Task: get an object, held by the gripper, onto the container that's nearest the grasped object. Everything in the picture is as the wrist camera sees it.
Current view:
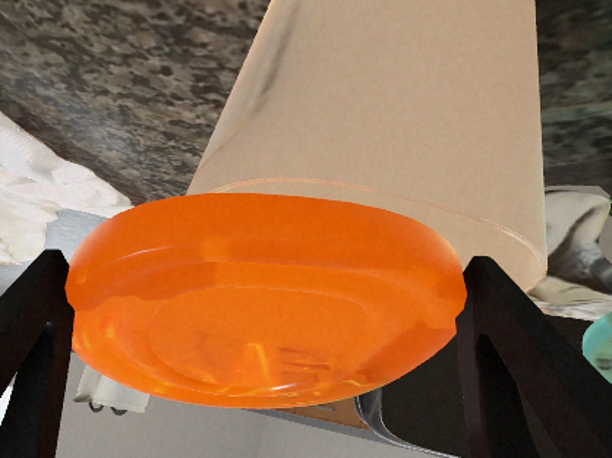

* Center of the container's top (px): (320, 276)
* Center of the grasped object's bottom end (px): (246, 325)
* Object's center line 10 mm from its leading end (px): (245, 358)
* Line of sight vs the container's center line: 73 deg
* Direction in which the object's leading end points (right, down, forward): [0.04, -0.86, 0.50]
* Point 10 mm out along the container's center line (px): (314, 309)
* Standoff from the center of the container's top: 18.2 mm
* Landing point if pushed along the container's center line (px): (259, 267)
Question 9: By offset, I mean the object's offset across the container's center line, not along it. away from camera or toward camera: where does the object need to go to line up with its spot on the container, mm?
toward camera, 4.1 mm
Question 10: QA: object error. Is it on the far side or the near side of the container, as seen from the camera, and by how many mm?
Far side, 4.1 mm
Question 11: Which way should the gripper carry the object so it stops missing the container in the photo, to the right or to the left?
It should carry it to the right.
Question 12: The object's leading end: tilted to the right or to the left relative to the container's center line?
Left
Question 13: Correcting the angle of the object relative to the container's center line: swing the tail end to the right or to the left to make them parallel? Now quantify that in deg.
Left, 11 deg
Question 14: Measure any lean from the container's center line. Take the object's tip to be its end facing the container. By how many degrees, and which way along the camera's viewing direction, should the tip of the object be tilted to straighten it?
11° toward the camera
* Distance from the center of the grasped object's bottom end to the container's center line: 18.7 mm
